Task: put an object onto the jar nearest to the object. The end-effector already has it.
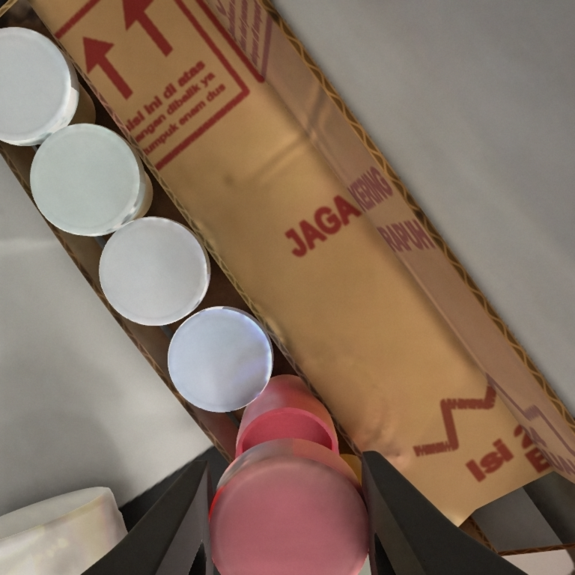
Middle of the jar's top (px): (287, 459)
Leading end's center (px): (289, 511)
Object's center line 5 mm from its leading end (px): (289, 524)
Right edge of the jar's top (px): (339, 457)
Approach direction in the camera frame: [-0.01, -0.05, 1.00]
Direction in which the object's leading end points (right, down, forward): [-0.01, -0.11, 0.99]
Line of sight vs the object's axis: 27°
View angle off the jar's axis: 19°
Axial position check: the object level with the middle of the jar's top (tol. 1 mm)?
No
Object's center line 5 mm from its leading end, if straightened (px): (289, 522)
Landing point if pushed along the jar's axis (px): (287, 468)
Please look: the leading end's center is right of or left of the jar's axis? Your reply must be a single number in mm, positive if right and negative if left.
0.0
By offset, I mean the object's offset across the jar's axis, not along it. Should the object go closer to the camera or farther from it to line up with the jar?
Closer
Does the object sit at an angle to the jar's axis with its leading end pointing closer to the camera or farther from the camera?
Closer
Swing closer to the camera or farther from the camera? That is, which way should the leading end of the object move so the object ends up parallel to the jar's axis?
Farther
